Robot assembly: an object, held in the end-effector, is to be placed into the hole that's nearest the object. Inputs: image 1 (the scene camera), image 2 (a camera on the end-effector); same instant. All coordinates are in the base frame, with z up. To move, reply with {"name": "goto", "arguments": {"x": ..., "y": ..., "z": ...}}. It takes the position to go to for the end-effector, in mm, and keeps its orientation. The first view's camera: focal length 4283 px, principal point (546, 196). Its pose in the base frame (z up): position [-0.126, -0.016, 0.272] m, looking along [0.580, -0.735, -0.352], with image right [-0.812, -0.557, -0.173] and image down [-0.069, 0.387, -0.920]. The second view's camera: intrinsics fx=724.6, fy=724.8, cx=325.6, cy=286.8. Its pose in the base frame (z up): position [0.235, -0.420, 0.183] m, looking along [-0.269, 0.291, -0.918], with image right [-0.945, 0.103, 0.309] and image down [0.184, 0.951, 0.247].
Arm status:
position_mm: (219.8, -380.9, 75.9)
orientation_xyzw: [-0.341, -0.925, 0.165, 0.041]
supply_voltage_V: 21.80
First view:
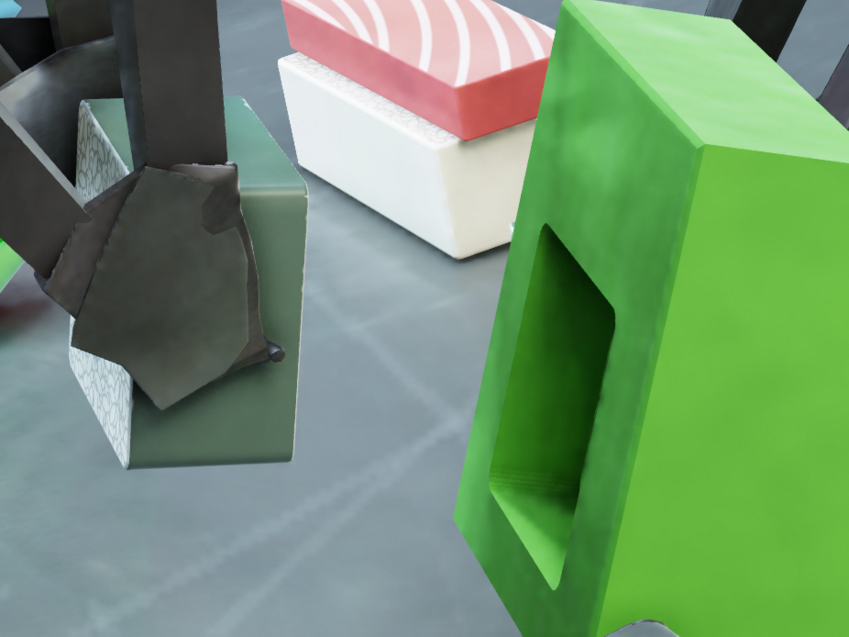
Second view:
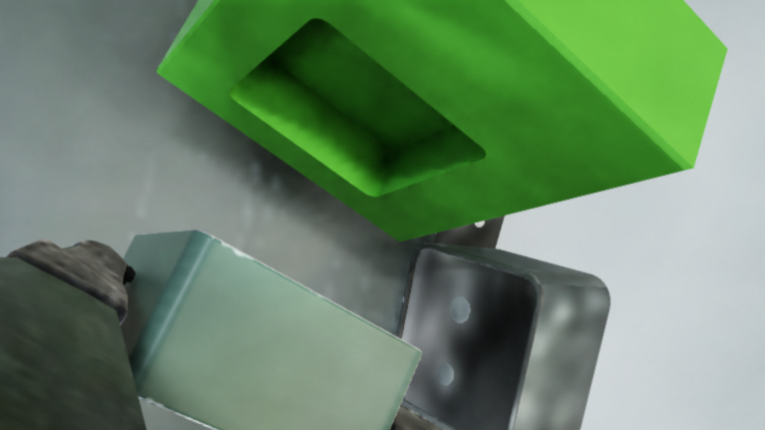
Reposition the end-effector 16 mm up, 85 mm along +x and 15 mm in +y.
{"name": "goto", "arguments": {"x": 304.8, "y": -365.9, "z": 91.9}}
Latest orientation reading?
[-0.341, -0.925, 0.165, 0.041]
